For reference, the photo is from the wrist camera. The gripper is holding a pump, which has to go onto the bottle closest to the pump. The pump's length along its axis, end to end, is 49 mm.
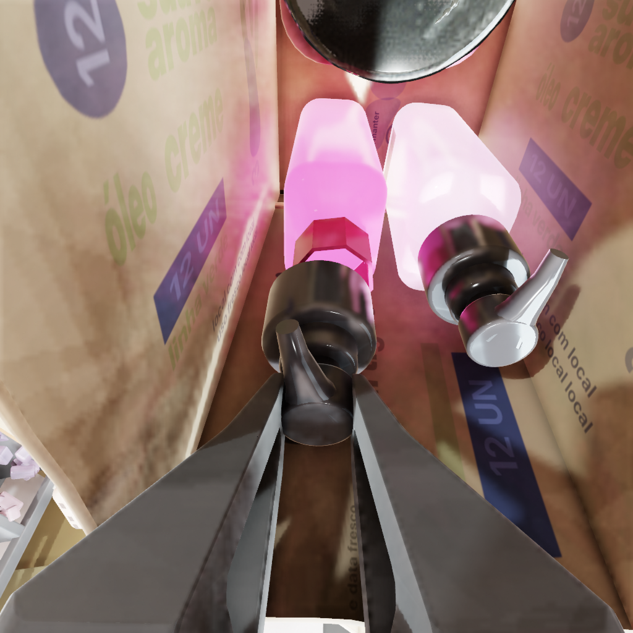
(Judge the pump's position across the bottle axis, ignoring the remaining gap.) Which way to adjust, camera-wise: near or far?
Near.

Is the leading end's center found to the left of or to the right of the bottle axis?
left

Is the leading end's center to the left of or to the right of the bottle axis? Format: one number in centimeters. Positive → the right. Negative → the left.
-0.5

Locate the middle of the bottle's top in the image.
x=333, y=280

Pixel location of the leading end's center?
x=319, y=303

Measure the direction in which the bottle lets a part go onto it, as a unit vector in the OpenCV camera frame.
[0.02, -0.66, 0.75]

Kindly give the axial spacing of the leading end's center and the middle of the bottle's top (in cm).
0.9

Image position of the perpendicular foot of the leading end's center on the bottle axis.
x=333, y=295

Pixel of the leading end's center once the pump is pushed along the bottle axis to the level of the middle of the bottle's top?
x=320, y=287

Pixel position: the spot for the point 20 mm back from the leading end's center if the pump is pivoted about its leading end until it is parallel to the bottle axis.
x=318, y=344
